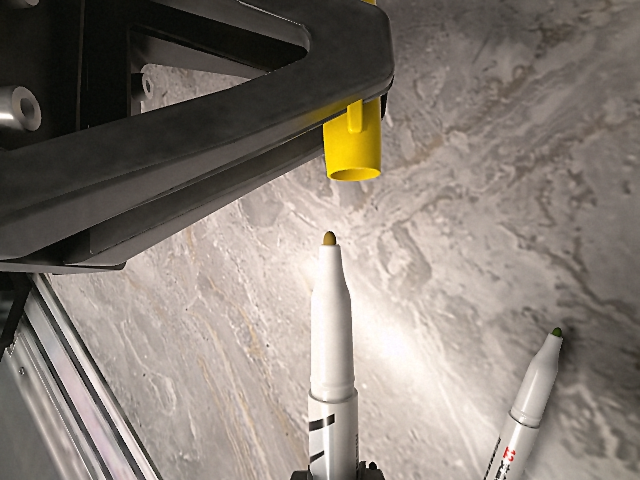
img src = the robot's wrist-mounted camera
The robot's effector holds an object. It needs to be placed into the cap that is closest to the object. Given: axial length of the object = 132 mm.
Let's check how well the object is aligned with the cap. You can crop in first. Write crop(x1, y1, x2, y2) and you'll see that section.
crop(190, 120, 480, 410)
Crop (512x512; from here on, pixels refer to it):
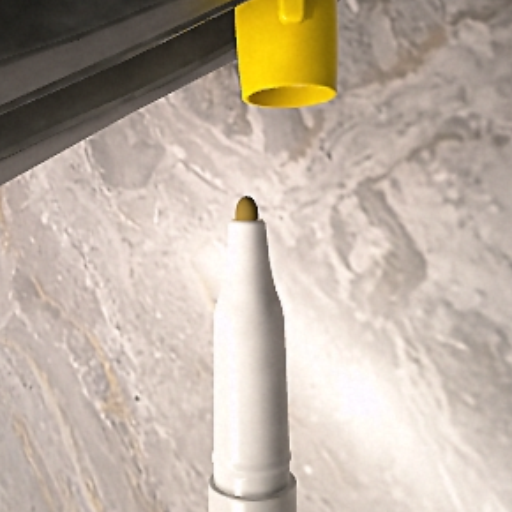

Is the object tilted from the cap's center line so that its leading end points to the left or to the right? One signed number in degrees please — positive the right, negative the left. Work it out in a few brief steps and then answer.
Leading end at [246, 195]
30 mm back along its center line: [251, 459]
If it were straight, that would be at [257, 477]
The difference has a component of 6.6 px to the left
At about 9.13 px/mm, that's 6.6 / 9.13 = 0.7 mm
Its tail end leans asin(0.7 / 30) = 1° that way, so its leading end points to the right
=> 1

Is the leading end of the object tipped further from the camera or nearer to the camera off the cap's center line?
Nearer

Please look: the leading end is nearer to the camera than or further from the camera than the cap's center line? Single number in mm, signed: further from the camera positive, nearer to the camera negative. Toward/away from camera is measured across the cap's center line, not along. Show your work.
Leading end at [246, 195], cap at [289, 97]
Gap along the axis ≈ 11.6 mm
Pushed straight in, it lands at [242, 92]
Its miss has a component of 6.9 px nearer to the camera
Scale that way ≈ 2.23 px/mm
Offset = 6.9 / 2.23 = 3.1 mm
=> -3.1

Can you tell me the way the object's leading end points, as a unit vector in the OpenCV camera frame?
[-0.02, -1.00, -0.10]
